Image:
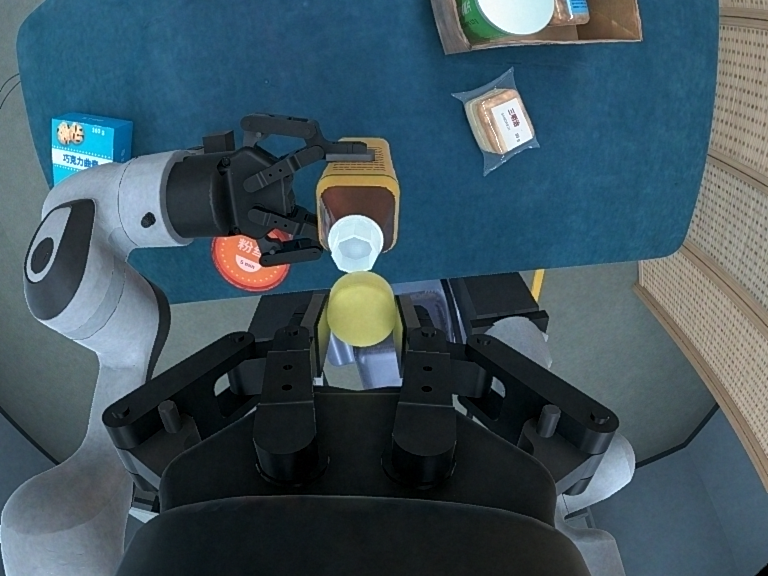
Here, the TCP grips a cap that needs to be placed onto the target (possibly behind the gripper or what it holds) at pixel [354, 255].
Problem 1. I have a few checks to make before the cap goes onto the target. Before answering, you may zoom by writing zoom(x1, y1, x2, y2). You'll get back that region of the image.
zoom(300, 220, 470, 390)
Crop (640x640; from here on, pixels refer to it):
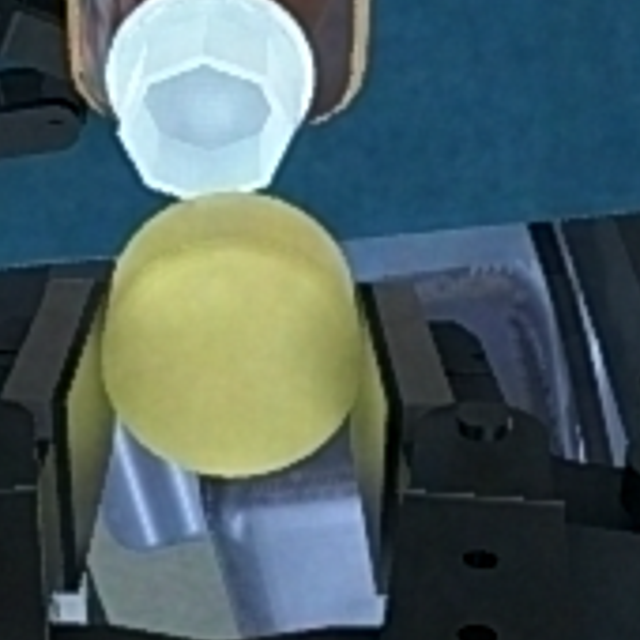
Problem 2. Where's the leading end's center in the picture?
(232, 307)
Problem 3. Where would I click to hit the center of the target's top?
(205, 132)
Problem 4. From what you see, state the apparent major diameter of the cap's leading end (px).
244 px
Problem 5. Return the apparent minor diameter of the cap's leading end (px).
223 px
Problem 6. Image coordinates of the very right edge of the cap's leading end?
(353, 313)
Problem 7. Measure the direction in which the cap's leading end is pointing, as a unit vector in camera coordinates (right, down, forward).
[-0.06, -0.36, 0.93]
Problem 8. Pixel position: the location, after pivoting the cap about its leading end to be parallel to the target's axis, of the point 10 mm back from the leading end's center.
(230, 357)
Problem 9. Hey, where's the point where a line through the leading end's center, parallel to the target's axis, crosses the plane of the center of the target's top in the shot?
(237, 160)
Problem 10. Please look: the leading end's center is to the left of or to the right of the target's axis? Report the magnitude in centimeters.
Right, 0.5 cm
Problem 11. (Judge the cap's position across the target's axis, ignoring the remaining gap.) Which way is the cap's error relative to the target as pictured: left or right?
Right
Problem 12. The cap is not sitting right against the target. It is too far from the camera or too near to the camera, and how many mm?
Too far from the camera, by 5 mm.
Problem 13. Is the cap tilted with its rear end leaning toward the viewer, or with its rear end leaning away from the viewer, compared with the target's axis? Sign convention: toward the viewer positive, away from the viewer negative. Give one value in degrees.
+14.3
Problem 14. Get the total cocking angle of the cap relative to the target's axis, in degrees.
14.3°
